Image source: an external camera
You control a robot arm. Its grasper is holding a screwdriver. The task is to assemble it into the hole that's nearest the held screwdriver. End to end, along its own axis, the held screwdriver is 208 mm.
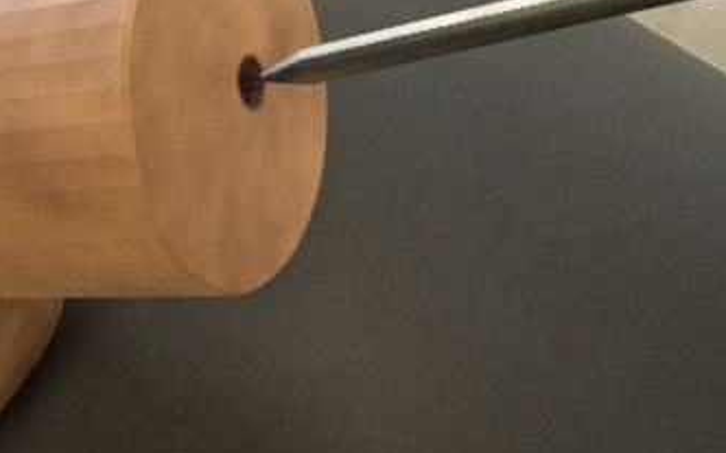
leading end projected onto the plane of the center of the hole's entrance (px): [258, 78]
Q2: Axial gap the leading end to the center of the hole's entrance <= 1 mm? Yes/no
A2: yes
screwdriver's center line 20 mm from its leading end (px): [423, 40]
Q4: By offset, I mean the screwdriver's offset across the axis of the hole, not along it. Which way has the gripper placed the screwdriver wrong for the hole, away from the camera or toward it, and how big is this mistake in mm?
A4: Away from the camera, 1.7 mm.
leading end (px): [262, 77]
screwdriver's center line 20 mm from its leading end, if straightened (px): [428, 58]
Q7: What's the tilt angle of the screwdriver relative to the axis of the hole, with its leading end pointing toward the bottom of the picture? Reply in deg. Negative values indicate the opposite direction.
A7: +6
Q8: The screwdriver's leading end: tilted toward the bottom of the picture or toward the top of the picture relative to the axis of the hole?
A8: down
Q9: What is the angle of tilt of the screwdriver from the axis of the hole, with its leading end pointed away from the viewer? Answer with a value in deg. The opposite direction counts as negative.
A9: +2
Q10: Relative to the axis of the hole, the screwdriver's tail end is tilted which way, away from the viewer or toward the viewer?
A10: toward
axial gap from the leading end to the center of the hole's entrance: 0.05 cm
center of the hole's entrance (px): [251, 81]
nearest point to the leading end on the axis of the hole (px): [255, 81]
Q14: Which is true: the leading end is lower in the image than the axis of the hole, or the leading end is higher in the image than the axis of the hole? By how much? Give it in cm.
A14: 0.03 cm higher
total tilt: 6 degrees
